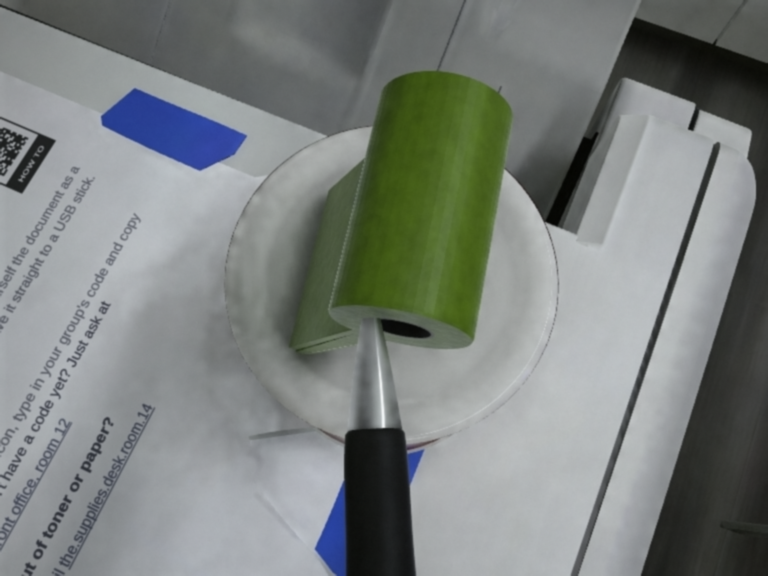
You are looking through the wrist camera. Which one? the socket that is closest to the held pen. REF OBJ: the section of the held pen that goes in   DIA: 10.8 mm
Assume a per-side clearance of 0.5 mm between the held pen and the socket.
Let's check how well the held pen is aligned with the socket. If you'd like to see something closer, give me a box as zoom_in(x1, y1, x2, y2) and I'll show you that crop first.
zoom_in(230, 230, 530, 530)
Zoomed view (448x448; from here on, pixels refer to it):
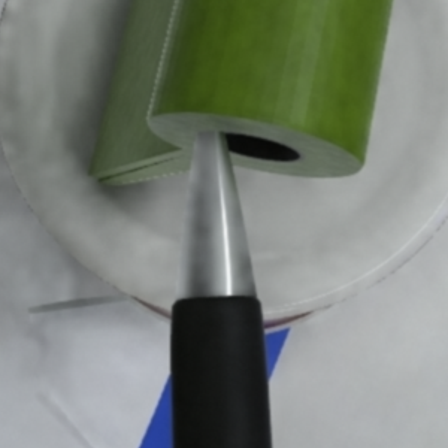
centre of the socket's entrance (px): (254, 147)
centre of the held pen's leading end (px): (210, 133)
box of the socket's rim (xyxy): [208, 133, 299, 161]
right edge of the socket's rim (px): (300, 157)
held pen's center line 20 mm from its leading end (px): (217, 308)
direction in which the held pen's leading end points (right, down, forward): [-0.04, -0.96, 0.27]
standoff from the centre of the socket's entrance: 1.5 mm
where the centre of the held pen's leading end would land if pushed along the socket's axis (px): (213, 121)
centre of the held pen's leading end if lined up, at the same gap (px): (251, 159)
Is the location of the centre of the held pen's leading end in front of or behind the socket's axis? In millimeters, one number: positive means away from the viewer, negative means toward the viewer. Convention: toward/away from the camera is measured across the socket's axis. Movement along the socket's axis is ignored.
-8.9
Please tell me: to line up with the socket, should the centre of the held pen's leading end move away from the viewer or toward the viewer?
away
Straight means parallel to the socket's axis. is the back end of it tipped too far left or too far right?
right
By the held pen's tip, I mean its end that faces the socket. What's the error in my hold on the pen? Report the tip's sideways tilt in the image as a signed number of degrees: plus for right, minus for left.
-14°
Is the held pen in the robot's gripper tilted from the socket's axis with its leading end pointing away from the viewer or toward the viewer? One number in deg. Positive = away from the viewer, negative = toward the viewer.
0
